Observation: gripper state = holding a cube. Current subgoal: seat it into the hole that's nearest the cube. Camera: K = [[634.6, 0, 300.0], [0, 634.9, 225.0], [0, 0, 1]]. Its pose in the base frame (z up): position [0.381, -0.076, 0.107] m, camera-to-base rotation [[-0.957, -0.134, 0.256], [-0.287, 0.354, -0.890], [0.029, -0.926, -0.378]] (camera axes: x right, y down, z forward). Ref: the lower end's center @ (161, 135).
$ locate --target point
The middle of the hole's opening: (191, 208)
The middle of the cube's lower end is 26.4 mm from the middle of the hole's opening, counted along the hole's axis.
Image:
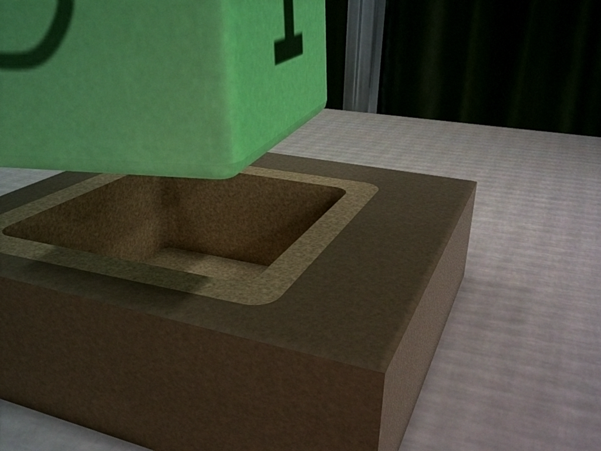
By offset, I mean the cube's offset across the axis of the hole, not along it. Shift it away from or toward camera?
Away
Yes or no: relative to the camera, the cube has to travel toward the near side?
No
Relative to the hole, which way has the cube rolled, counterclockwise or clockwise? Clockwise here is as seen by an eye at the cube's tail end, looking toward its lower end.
Counterclockwise
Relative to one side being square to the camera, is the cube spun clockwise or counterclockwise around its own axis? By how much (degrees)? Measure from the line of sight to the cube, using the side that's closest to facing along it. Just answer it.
31° clockwise
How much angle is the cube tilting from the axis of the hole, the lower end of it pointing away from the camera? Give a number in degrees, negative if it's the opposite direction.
-1
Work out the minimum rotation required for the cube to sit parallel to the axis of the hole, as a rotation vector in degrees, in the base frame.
[1, -4, 0]
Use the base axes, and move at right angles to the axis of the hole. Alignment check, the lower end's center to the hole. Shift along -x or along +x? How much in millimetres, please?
0.6 mm +x
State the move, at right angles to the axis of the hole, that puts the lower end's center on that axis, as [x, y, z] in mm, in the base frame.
[0.6, -16.7, 0.0]
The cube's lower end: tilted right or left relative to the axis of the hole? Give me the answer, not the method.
Right
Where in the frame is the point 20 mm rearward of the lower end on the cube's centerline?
(152, 58)
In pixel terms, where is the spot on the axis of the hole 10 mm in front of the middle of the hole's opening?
(190, 177)
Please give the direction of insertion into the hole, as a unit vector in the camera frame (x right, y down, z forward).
[-0.03, 0.93, 0.38]
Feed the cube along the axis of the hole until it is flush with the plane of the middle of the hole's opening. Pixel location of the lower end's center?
(166, 228)
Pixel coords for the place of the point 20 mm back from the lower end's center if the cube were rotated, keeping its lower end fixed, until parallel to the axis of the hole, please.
(157, 58)
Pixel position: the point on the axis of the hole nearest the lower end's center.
(187, 122)
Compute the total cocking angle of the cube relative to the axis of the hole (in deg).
4
